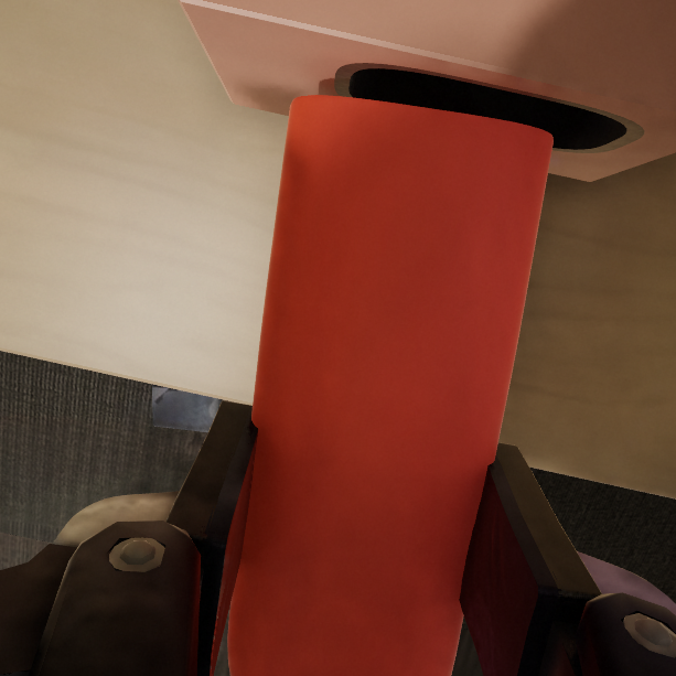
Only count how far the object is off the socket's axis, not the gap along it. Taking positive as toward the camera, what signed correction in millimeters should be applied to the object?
-3.6 mm
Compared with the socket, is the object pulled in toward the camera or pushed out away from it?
Pulled in
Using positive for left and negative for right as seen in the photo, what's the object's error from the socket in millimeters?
+9.2 mm
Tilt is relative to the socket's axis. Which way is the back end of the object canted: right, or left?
It's canted right.
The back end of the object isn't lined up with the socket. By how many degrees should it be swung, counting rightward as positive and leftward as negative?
-4°
